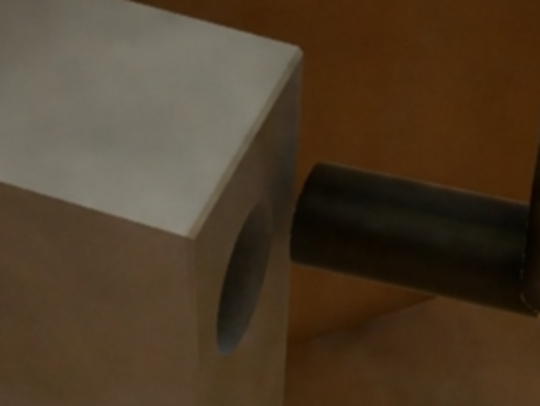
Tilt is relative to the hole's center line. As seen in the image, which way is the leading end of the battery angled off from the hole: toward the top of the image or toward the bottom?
bottom
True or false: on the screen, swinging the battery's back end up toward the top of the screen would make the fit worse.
True
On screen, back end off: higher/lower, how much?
Higher, 3°
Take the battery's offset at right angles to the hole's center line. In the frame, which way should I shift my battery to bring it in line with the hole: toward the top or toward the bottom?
bottom
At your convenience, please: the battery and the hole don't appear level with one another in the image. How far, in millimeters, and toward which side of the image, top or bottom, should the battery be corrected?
Toward the bottom, 8 mm
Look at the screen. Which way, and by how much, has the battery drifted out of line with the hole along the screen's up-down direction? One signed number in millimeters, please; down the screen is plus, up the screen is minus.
-8 mm
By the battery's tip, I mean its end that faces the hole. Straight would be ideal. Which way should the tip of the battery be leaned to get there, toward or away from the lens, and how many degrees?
Toward the lens, 3°
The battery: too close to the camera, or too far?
Too far
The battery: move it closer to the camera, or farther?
Closer
